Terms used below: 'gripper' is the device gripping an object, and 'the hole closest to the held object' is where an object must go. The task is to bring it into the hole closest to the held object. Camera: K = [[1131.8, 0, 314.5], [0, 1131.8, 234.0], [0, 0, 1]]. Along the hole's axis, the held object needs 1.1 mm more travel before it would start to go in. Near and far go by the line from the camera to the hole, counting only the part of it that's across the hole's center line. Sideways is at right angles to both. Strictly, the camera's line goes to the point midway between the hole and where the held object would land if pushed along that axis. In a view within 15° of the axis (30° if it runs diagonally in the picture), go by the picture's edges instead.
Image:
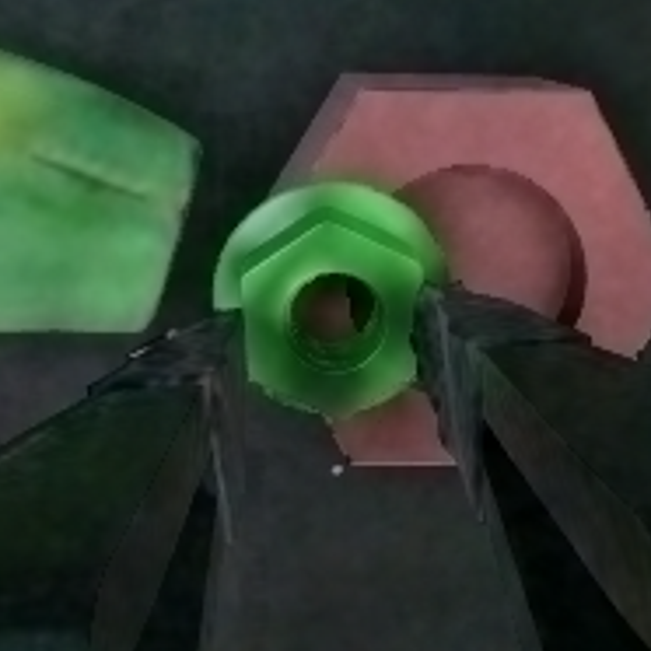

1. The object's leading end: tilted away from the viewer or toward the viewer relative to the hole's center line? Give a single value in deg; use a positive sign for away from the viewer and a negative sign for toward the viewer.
+3

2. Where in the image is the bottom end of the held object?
(331, 298)

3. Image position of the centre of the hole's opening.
(467, 284)

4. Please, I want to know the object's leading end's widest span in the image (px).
238 px

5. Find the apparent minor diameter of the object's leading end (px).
230 px

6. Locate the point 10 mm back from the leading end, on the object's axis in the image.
(333, 315)

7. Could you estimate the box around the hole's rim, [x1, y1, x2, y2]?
[347, 164, 586, 398]

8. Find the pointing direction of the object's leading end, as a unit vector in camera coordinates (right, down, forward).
[-0.01, -0.17, 0.98]

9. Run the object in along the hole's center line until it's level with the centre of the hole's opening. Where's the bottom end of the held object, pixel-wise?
(331, 296)
